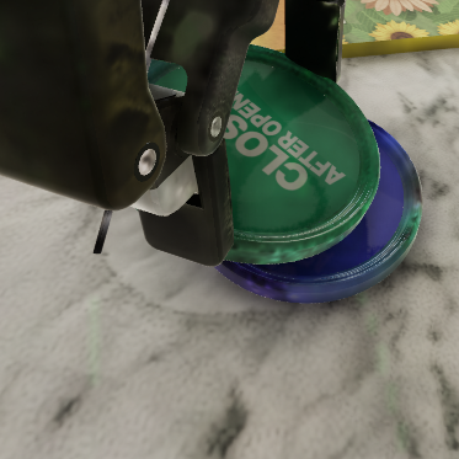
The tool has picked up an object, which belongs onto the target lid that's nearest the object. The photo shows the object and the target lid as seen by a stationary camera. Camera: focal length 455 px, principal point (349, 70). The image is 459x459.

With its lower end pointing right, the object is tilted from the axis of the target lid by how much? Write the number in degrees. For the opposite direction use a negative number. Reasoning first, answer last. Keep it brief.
Lower end at (254, 139)
10 mm back along its center line: (262, 119)
If it were straight, that would be at (254, 117)
The difference has a component of 8.4 px right
At about 3.17 px/mm, that's 8.4 / 3.17 = 2.6 mm
Its top leans asin(2.6 / 10) = 15° that way, so its lower end points left
So: -15

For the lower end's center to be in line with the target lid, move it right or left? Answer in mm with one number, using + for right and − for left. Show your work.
Lower end at (254, 139), target lid at (309, 176)
Gap along the axis ≈ 21.2 mm
Pushed straight on, it lands at (253, 182)
Its miss has a component of 55.0 px left
Scale that way ≈ 2.76 px/mm
Offset = 55.0 / 2.76 = 19.9 mm
So: 19.9

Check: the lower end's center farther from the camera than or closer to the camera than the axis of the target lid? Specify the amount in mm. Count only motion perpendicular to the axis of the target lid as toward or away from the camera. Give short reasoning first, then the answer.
Lower end at (254, 139), target lid at (309, 176)
Gap along the axis ≈ 21.2 mm
Pushed straight on, it lands at (253, 182)
Its miss has a component of 7.2 px closer to the camera
Scale that way ≈ 2.15 px/mm
Offset = 7.2 / 2.15 = 3.3 mm
So: 3.3 mm closer

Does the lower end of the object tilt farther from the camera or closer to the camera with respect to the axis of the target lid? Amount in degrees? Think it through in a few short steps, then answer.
If it were straight, the object would be seen about 45° from end-on
It's seen about 44° from end-on
Its top leans 45 - 44 = 1° closer to the camera, so its lower end points farther from the camera
So: 1 degree farther

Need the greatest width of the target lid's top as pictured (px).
234

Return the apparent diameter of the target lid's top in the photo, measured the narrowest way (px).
186

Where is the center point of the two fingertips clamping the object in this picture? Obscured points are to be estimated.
(268, 171)

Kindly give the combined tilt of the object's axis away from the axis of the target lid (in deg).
15
